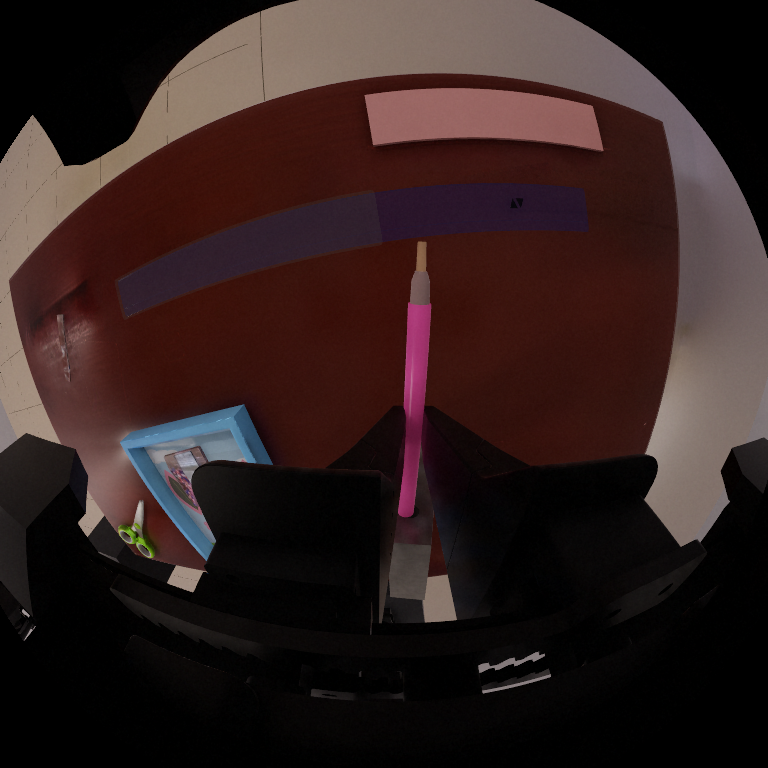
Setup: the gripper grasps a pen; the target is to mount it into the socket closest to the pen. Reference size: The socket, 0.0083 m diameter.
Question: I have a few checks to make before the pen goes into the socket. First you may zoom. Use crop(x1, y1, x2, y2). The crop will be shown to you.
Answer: crop(360, 450, 460, 550)
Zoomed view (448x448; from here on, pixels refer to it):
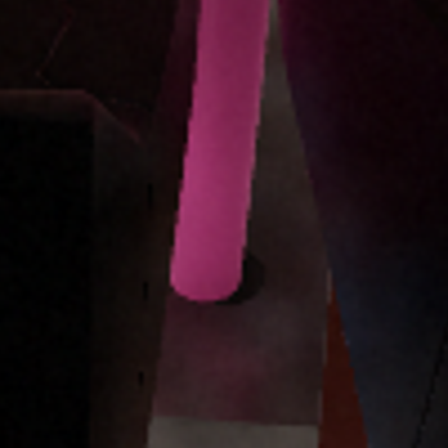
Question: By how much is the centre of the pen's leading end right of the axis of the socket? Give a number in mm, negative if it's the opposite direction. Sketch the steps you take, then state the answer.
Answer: Leading end at (204, 275), socket at (224, 275)
Gap along the axis ≈ 2.1 mm
Pushed straight in, it lands at (204, 288)
Its miss has a component of 20.3 px left
Scale that way ≈ 9.94 px/mm
Offset = 20.3 / 9.94 = 2.0 mm
Final answer: -2.0
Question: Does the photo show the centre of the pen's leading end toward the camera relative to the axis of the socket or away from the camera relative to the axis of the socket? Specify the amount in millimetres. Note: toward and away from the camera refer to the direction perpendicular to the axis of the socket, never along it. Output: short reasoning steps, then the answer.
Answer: Leading end at (204, 275), socket at (224, 275)
Gap along the axis ≈ 2.1 mm
Pushed straight in, it lands at (204, 288)
Its miss has a component of 13.1 px toward the camera
Scale that way ≈ 7.14 px/mm
Offset = 13.1 / 7.14 = 1.8 mm
Final answer: toward, 1.8 mm
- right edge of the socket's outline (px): (266, 275)
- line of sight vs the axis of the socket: 43°
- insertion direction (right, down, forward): [0.04, 0.92, 0.40]
